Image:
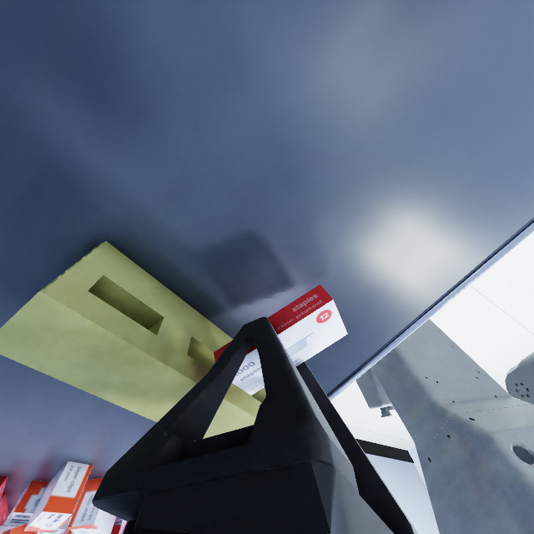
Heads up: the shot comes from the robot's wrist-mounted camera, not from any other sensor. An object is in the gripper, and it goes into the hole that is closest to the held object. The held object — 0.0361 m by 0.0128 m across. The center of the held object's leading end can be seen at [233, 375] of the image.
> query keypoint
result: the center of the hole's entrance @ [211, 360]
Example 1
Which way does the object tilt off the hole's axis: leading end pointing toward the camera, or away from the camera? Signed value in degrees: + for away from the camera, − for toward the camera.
-12.8

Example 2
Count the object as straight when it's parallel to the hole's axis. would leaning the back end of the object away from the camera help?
no

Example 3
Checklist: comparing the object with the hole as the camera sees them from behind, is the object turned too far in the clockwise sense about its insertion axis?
No

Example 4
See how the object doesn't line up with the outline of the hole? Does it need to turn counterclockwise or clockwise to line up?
clockwise

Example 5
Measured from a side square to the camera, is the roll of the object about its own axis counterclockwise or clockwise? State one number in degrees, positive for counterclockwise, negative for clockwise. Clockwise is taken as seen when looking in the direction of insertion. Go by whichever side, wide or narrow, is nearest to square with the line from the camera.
-33.4

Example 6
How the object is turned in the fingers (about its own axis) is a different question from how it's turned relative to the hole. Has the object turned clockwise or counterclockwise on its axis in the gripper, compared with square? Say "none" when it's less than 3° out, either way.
counterclockwise

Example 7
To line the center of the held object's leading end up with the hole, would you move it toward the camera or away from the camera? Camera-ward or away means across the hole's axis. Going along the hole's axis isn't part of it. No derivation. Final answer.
away

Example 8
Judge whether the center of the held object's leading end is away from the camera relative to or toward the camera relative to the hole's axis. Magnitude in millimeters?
toward, 5.8 mm

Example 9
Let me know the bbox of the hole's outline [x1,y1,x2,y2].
[187, 336, 232, 383]

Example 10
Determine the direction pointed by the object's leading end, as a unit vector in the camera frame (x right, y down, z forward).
[-0.84, 0.54, 0.00]

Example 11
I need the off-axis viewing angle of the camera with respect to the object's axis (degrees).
70.0°

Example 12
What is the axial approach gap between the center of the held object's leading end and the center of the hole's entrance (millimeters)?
12.0 mm

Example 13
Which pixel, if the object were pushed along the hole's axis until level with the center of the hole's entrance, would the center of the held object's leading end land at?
[216, 384]
